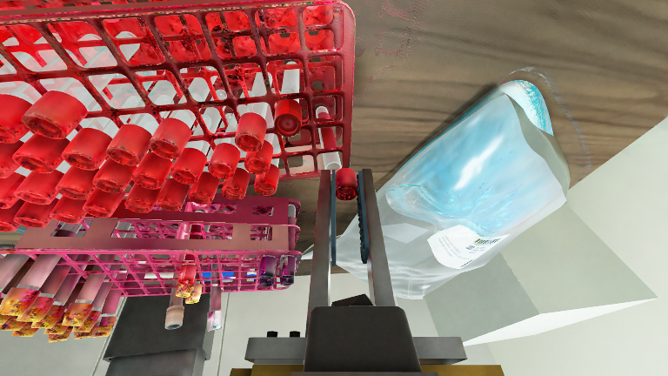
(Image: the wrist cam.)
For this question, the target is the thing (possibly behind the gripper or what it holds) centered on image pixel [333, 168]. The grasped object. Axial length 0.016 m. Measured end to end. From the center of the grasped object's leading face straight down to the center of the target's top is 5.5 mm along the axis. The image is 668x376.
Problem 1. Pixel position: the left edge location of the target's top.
(325, 170)

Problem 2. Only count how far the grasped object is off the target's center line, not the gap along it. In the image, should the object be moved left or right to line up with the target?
Left

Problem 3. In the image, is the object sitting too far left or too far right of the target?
Right

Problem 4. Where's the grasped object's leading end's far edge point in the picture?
(347, 182)

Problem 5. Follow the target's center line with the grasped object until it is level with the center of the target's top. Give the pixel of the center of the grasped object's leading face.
(344, 169)

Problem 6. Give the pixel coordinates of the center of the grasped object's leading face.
(345, 175)

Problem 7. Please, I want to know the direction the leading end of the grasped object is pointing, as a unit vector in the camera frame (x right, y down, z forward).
[0.00, -0.75, 0.66]

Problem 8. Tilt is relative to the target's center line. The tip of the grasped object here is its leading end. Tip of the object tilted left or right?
Right

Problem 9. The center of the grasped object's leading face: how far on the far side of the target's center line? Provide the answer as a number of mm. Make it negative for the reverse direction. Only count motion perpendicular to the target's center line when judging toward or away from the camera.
3.7

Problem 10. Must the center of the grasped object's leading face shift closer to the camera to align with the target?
yes
